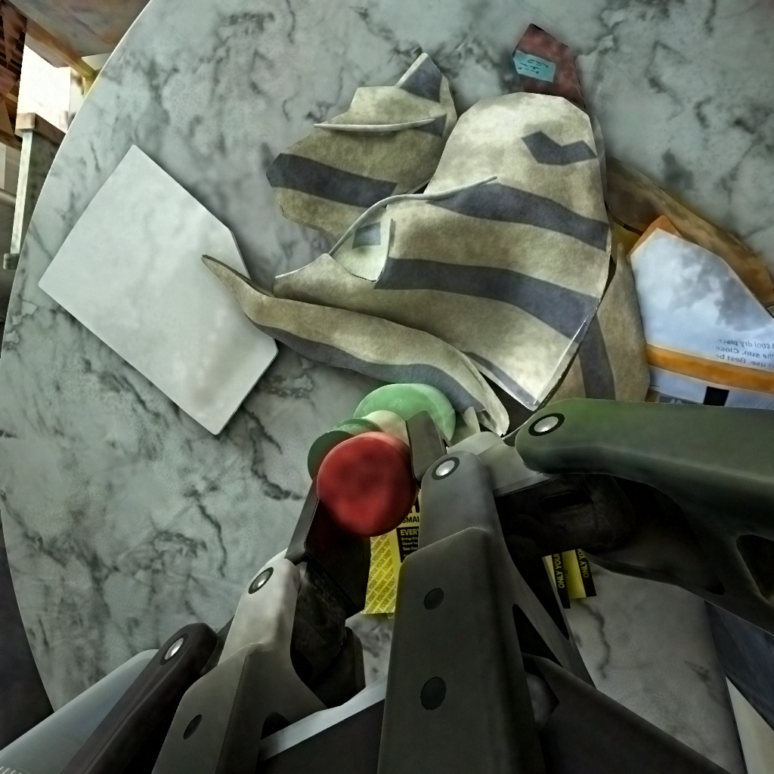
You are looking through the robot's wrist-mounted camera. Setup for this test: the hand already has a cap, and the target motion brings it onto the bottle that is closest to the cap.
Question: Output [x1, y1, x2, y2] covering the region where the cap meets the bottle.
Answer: [240, 330, 510, 600]
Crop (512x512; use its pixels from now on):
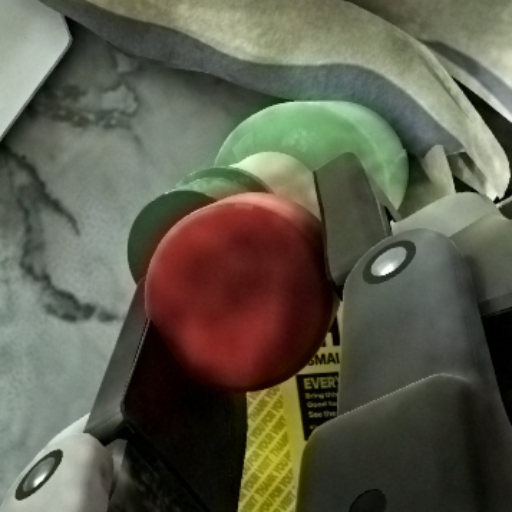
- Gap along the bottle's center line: 6.4 mm
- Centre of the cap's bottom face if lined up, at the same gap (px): [173, 262]
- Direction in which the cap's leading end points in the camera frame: [0.19, 0.00, 0.98]
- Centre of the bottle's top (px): [186, 254]
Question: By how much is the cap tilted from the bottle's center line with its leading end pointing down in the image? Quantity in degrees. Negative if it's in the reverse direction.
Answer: 0
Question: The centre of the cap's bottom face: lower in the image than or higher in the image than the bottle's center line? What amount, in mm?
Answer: Lower, 1.7 mm
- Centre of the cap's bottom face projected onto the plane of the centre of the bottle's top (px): [265, 268]
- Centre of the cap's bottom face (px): [256, 277]
